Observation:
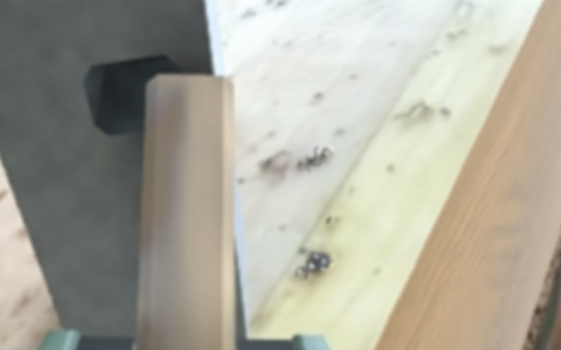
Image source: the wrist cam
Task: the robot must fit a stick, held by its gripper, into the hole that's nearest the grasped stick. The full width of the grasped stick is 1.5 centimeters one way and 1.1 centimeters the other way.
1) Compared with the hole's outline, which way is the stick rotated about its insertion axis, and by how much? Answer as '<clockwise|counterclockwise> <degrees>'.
clockwise 9
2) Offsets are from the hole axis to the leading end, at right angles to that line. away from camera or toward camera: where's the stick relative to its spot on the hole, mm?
toward camera, 2.7 mm
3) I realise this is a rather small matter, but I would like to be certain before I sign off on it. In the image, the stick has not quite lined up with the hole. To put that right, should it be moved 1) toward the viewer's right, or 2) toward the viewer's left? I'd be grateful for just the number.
2
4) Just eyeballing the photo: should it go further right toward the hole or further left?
It should go further left.
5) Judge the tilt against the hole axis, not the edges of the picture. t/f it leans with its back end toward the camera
false
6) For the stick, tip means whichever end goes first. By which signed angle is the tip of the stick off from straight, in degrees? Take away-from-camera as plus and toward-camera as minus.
-24°
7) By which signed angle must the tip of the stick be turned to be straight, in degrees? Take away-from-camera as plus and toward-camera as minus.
+24°
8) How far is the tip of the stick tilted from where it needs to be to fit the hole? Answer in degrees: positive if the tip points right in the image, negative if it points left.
-2°
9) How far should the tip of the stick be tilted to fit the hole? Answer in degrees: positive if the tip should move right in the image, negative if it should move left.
+2°
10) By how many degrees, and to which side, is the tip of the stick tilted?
2° to the left
